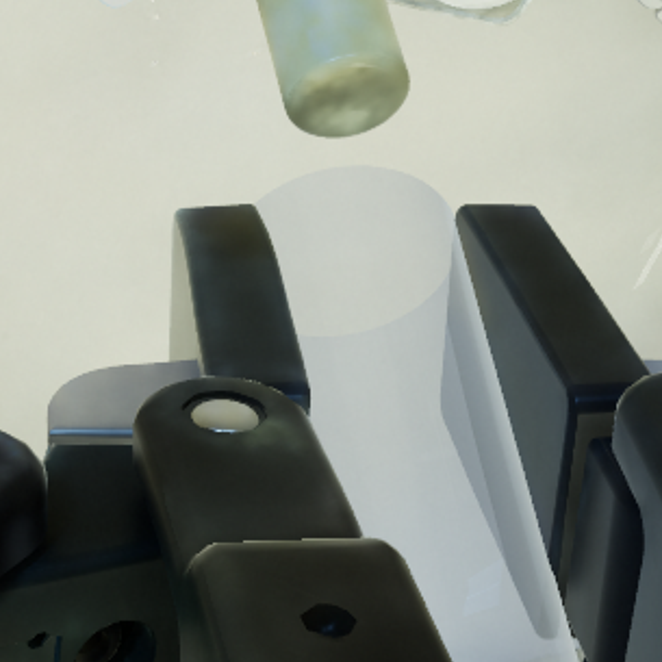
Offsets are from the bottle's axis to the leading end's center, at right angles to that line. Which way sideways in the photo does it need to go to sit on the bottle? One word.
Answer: right
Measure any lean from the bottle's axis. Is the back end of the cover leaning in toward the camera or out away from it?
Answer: toward
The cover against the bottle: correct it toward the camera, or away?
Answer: toward the camera
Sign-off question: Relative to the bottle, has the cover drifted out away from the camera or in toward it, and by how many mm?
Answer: Out away from the camera, 1.5 mm
